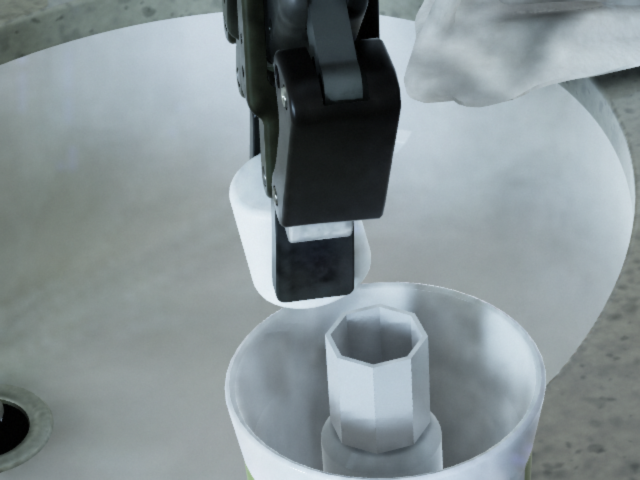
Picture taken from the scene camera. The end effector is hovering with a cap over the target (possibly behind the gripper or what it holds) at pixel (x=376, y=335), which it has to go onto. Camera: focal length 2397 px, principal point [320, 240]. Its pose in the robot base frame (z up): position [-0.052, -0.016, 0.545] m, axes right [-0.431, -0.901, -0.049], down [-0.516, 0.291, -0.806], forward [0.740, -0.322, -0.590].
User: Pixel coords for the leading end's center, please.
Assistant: [313, 271]
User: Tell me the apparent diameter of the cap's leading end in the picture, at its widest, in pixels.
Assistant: 119 px
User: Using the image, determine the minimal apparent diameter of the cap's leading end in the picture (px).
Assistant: 74 px
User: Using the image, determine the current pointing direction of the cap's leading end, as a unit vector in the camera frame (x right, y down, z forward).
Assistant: [0.21, 0.76, 0.61]
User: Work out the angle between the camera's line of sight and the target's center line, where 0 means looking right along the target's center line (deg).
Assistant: 52°
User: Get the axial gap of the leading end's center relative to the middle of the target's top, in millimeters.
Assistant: 14.6 mm
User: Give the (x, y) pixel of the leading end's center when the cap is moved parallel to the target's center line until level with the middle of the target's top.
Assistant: [315, 312]
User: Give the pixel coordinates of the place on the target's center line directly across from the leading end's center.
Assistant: [374, 294]
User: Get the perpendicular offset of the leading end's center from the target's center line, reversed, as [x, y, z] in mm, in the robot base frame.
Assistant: [-17.9, -10.5, 0.0]
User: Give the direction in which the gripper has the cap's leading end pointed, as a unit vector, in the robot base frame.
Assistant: [-0.03, -0.16, -0.99]
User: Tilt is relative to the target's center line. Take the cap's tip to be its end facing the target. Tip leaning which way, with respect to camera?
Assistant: Away from the camera.
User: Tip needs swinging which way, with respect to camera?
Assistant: Toward the camera.
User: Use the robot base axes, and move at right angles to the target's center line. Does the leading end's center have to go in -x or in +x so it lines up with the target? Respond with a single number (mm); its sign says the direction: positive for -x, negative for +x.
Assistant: +17.9
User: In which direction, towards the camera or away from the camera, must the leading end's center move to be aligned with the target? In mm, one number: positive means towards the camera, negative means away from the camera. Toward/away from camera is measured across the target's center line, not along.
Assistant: +12.0
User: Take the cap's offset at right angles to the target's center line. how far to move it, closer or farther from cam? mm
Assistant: closer, 12.0 mm
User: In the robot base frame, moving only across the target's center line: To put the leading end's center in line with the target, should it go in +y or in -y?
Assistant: -y
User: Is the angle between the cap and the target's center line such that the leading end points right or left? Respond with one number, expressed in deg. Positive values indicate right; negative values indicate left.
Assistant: +9
